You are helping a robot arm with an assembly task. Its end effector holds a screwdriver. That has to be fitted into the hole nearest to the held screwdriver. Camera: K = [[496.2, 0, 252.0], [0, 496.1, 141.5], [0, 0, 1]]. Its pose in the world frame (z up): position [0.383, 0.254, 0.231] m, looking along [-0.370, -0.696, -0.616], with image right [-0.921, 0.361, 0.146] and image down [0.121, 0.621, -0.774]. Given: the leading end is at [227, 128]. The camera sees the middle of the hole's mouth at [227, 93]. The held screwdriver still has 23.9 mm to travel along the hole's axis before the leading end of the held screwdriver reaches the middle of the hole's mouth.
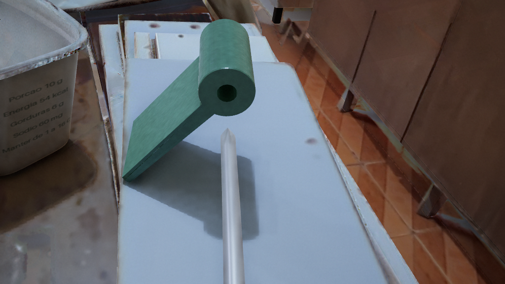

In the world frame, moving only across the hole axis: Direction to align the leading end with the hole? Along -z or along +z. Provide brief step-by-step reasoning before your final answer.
Move right ≈ 0.3 mm, along [-0.94, 0.30, 0.15]
Move to the far side ≈ 1.7 mm, along [-0.14, 0.05, -0.99]
z: 0.3 × 0.15 + 1.7 × -0.99 = -1.6 mm
So: -z
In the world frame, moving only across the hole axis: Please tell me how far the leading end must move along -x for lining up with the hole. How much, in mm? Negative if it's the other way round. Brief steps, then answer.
Move right ≈ 0.3 mm, along [-0.94, 0.30, 0.15]
Move to the far side ≈ 1.7 mm, along [-0.14, 0.05, -0.99]
x: 0.3 × -0.94 + 1.7 × -0.14 = -0.5 mm
So: 0.5
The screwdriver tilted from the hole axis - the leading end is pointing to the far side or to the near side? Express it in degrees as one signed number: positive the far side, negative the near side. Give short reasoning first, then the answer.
If it were straight, the screwdriver would be seen about 37° from end-on
It's seen about 32° from end-on
Its tail end leans 37 - 32 = 5° to the near side, so its leading end points to the far side
So: 5
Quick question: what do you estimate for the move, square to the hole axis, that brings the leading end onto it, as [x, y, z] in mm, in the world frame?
[-0.5, 0.2, -1.6]
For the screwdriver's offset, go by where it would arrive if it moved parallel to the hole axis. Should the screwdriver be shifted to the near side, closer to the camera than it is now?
No
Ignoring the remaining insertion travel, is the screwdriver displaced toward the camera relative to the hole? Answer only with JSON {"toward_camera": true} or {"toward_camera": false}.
{"toward_camera": true}
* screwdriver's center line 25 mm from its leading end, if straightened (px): [229, 179]
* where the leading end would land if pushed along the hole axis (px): [225, 89]
